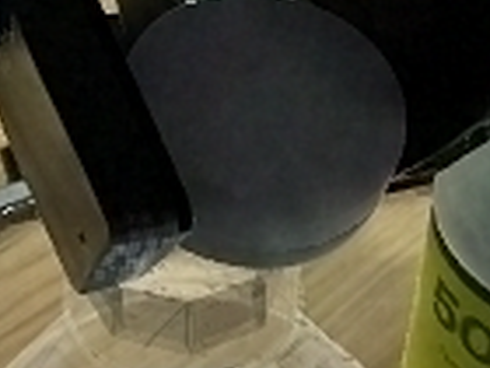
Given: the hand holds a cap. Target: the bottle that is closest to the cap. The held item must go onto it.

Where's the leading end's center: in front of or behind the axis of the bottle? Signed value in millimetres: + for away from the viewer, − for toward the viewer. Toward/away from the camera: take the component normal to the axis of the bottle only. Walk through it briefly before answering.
Leading end at (246, 151), bottle at (181, 237)
Gap along the axis ≈ 9.2 mm
Pushed straight on, it lands at (243, 224)
Its miss has a component of 14.2 px away from the viewer
Scale that way ≈ 6.45 px/mm
Offset = 14.2 / 6.45 = 2.2 mm
=> 2.2
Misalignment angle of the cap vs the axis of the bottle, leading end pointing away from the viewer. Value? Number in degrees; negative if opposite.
18
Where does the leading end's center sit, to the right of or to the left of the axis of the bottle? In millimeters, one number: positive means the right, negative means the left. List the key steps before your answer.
Leading end at (246, 151), bottle at (181, 237)
Gap along the axis ≈ 9.2 mm
Pushed straight on, it lands at (243, 224)
Its miss has a component of 61.7 px to the right
Scale that way ≈ 9.9 px/mm
Offset = 61.7 / 9.9 = 6.2 mm
=> 6.2
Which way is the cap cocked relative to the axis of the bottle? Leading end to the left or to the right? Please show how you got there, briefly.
Leading end at (246, 151)
10 mm back along its center line: (266, 86)
If it were straight, that would be at (249, 62)
The difference has a component of 16.8 px to the right
At about 11.34 px/mm, that's 16.8 / 11.34 = 1.5 mm
Its upper end leans asin(1.5 / 10) = 9° that way, so its leading end points to the left
=> Left
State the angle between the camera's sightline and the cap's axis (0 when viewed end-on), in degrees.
37
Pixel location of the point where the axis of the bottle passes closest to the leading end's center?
(180, 164)
